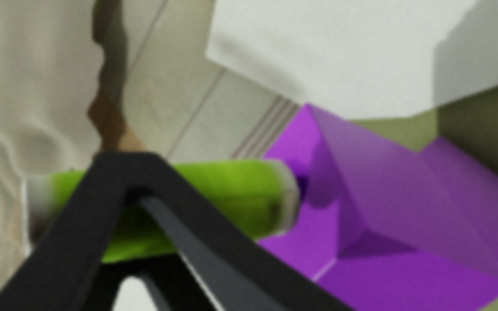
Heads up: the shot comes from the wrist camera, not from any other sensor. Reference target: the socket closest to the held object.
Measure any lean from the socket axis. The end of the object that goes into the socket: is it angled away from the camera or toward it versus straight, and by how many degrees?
Away from the camera, 6°
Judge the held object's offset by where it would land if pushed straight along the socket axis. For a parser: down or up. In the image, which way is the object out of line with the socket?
down
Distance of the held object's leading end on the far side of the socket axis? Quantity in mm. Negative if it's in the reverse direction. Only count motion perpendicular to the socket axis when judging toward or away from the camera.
-15.1
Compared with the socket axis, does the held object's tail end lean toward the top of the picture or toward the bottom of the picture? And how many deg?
down, 23 deg
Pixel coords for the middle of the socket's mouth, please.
(284, 191)
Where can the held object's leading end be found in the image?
(278, 196)
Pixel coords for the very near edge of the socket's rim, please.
(304, 198)
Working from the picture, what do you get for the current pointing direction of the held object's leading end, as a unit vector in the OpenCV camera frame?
[0.93, -0.04, 0.37]
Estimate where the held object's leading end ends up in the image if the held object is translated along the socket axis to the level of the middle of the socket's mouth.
(310, 208)
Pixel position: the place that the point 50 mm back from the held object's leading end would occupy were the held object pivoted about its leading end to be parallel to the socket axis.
(106, 130)
